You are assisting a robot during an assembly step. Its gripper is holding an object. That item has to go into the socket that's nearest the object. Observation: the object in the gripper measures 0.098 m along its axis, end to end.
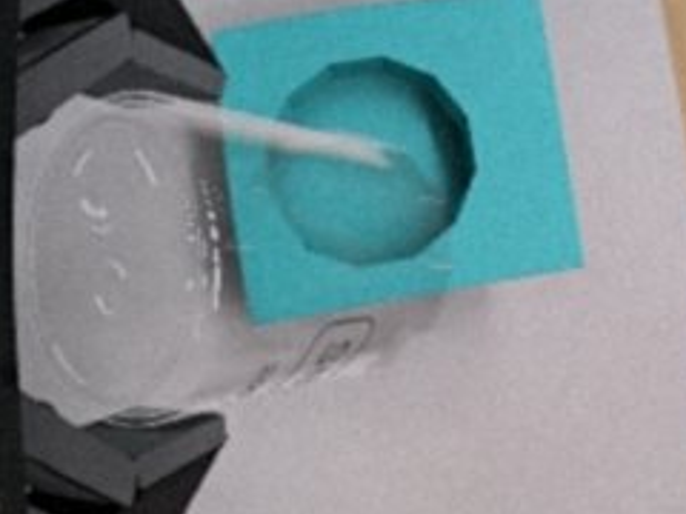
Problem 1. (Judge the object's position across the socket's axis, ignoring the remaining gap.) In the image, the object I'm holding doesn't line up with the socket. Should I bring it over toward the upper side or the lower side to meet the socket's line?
upper

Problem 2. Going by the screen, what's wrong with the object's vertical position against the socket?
It's low

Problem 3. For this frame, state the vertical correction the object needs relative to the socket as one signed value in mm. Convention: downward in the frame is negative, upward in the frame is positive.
+34.7 mm

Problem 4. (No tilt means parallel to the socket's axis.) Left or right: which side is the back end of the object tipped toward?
Left

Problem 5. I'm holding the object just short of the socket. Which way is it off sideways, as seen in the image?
Left.

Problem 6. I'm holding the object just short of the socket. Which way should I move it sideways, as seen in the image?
Right.
